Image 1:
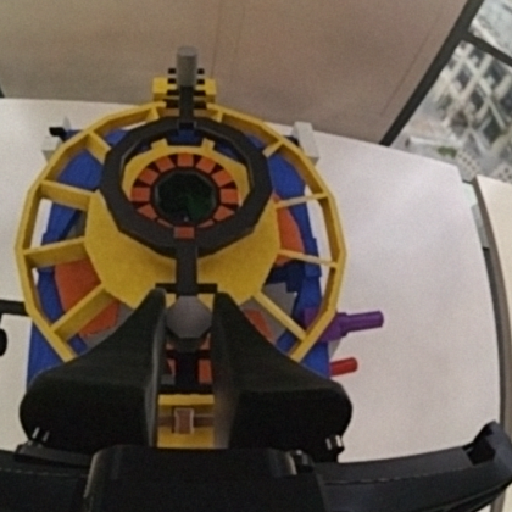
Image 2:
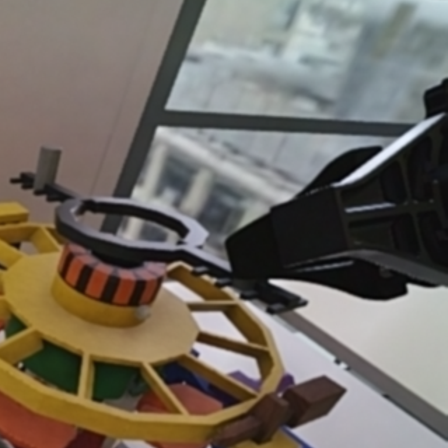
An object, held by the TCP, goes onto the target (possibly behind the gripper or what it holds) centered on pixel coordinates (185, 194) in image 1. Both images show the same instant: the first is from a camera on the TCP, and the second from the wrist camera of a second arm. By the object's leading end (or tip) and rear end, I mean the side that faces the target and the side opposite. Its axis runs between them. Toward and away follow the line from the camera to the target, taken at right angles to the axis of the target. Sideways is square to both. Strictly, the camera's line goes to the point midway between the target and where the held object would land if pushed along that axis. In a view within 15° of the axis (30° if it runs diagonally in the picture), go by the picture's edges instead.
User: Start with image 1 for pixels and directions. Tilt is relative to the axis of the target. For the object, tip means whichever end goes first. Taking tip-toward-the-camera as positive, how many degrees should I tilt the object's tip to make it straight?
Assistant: -5 degrees

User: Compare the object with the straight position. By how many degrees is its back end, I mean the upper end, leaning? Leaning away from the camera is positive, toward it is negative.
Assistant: +5°

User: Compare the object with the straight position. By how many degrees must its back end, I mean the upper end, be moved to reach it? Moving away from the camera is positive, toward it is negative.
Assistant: -5°
